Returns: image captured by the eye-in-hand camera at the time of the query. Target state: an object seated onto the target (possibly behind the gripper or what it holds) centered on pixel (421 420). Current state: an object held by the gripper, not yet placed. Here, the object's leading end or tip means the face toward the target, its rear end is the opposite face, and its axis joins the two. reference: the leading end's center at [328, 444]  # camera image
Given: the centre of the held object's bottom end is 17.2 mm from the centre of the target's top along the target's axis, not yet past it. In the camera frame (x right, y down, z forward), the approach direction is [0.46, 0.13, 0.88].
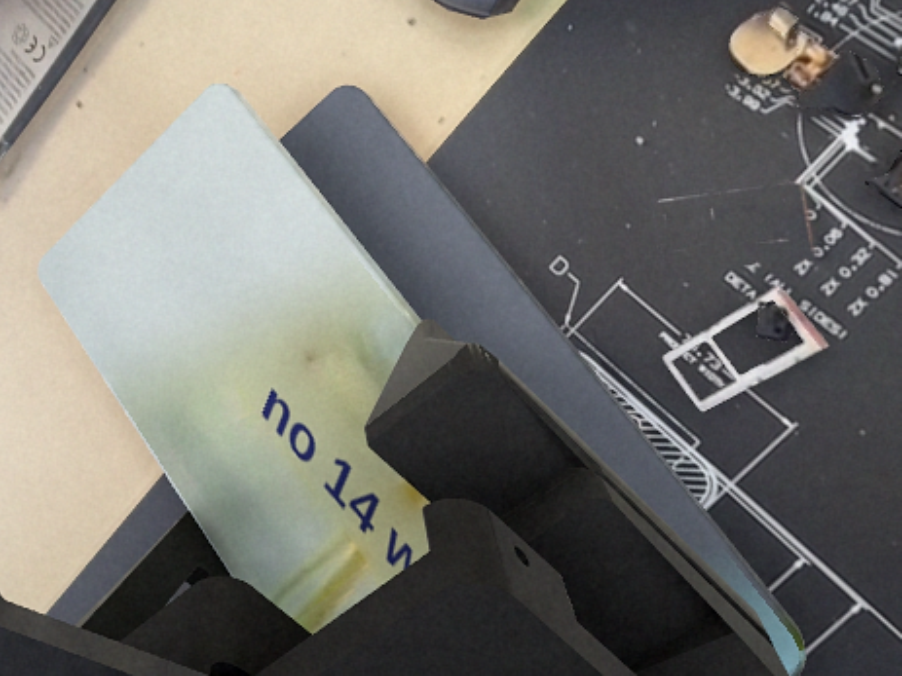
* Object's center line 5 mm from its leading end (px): [321, 449]
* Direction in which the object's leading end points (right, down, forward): [0.40, 0.04, 0.91]
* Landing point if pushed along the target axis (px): [357, 437]
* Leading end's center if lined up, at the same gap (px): [397, 426]
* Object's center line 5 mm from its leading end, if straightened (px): [319, 447]
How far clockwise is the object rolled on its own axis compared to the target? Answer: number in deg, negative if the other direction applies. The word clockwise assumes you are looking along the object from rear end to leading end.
-0.5
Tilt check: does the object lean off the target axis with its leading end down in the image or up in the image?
Up
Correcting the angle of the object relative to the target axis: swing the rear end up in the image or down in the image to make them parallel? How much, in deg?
Up, 6.2 deg
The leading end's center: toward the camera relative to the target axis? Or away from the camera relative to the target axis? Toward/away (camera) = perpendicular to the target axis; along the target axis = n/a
Away
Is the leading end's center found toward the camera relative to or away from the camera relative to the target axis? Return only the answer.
Away
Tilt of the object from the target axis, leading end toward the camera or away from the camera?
Away
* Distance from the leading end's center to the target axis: 17.6 mm
